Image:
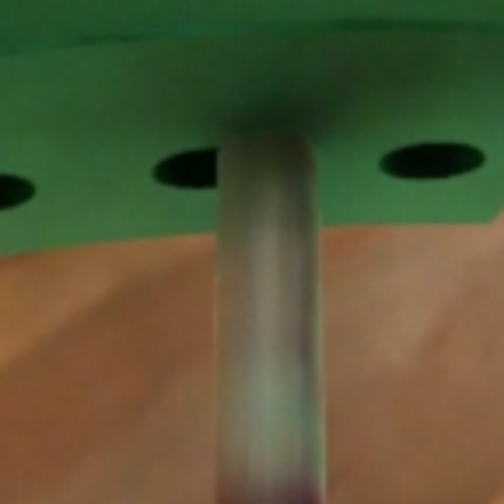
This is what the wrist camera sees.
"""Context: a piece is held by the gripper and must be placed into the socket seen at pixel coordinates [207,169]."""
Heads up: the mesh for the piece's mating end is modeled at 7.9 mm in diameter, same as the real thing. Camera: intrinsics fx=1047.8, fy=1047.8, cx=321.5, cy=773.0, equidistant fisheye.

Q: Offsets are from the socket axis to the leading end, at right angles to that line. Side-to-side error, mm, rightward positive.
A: 4.9 mm

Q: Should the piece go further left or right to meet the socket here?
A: left

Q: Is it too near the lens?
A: Yes

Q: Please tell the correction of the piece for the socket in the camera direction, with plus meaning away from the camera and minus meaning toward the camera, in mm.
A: +7.1 mm

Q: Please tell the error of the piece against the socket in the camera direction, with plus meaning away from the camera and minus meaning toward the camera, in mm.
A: -7.1 mm

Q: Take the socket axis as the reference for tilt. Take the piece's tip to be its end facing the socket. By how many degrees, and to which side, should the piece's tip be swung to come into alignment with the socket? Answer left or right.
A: 4 degrees, left

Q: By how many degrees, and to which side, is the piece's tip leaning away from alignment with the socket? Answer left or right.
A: 4 degrees, right

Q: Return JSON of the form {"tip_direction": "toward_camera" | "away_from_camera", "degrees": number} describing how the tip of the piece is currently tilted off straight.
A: {"tip_direction": "away_from_camera", "degrees": 10}

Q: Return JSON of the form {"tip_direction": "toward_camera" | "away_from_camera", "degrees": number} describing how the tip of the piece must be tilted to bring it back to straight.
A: {"tip_direction": "toward_camera", "degrees": 10}
